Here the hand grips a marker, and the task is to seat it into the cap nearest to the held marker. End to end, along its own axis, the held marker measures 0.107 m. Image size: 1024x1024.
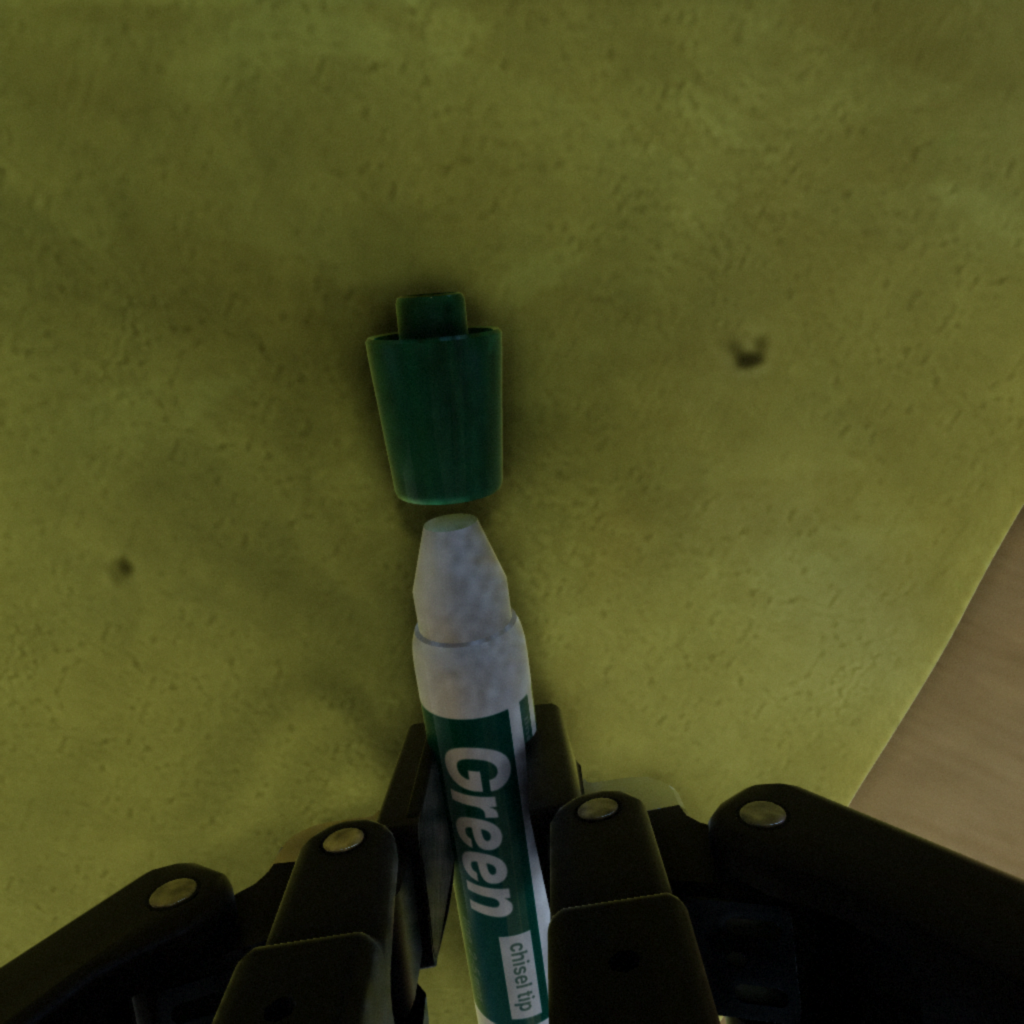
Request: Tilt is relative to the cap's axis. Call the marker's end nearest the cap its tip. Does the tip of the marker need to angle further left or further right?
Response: Further right
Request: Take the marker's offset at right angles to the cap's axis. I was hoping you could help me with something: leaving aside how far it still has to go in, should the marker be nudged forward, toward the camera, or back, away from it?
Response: back
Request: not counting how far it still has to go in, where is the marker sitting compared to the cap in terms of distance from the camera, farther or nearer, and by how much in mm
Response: nearer, 3 mm
